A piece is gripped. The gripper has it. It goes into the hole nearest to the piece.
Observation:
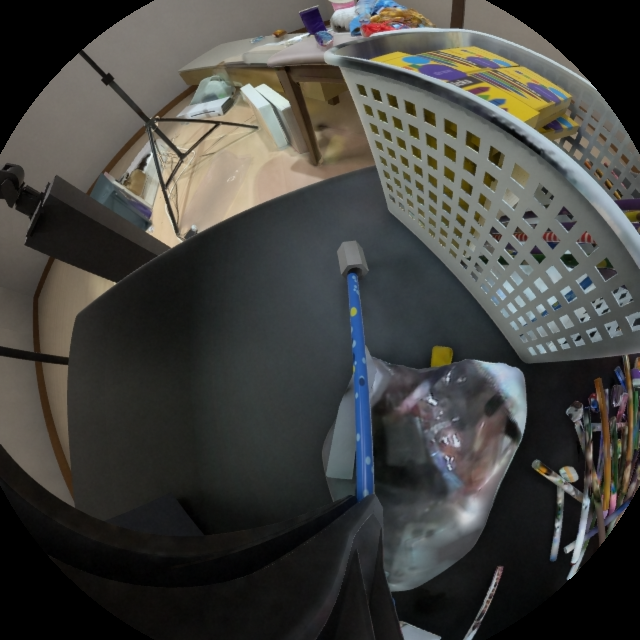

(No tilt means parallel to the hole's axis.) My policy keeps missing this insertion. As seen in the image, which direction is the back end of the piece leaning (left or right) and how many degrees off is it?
Left, 4 degrees
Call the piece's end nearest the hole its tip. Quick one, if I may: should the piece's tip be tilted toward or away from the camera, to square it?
Toward
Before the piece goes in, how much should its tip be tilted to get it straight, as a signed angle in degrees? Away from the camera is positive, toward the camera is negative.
-9°
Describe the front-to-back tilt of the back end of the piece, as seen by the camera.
Leaning toward the camera
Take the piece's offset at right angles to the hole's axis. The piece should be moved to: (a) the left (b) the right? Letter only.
b
